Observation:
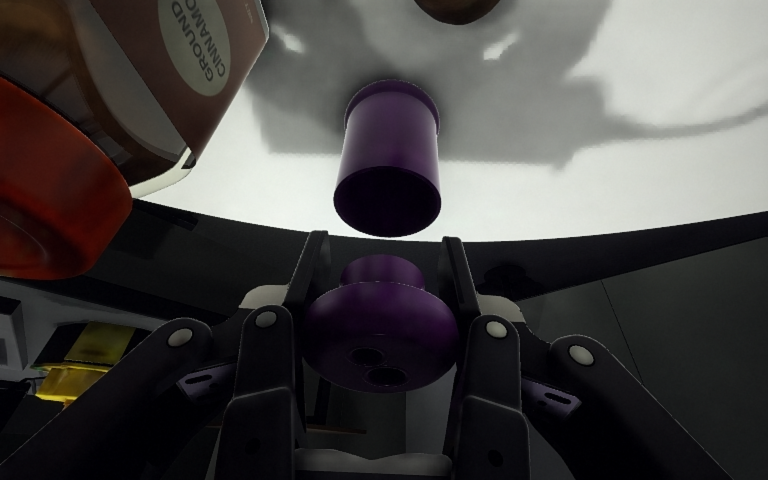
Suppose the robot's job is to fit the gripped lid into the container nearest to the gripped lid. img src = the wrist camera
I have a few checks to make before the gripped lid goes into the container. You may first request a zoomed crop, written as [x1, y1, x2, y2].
[280, 70, 630, 420]
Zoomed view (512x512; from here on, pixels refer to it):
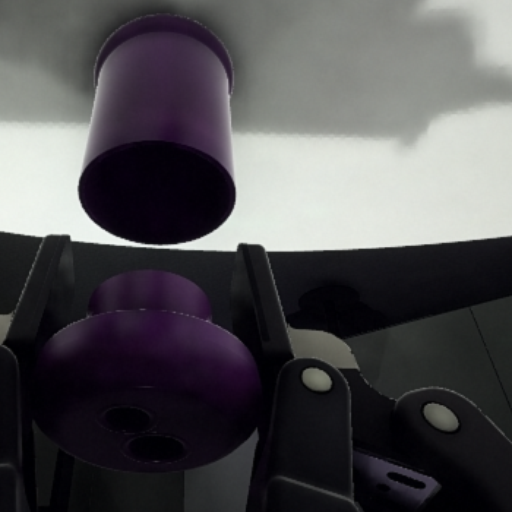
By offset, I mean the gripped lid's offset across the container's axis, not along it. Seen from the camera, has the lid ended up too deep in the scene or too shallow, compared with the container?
Too deep
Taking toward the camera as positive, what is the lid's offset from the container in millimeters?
-3.5 mm
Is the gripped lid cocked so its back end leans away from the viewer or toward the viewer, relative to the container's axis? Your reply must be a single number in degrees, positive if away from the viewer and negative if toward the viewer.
-13
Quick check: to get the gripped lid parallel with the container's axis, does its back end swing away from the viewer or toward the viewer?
away
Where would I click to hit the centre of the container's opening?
(156, 200)
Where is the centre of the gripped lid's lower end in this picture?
(149, 312)
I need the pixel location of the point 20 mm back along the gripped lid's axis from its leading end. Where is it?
(146, 389)
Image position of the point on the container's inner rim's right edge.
(229, 204)
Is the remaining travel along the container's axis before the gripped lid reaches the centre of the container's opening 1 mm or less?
no
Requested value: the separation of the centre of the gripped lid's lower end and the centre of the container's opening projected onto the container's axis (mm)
32.0
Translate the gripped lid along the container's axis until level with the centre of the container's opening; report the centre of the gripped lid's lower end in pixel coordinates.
(155, 208)
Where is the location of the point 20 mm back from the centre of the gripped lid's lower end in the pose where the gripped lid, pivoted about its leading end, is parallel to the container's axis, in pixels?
(144, 398)
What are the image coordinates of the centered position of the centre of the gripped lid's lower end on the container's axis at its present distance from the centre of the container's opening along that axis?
(150, 306)
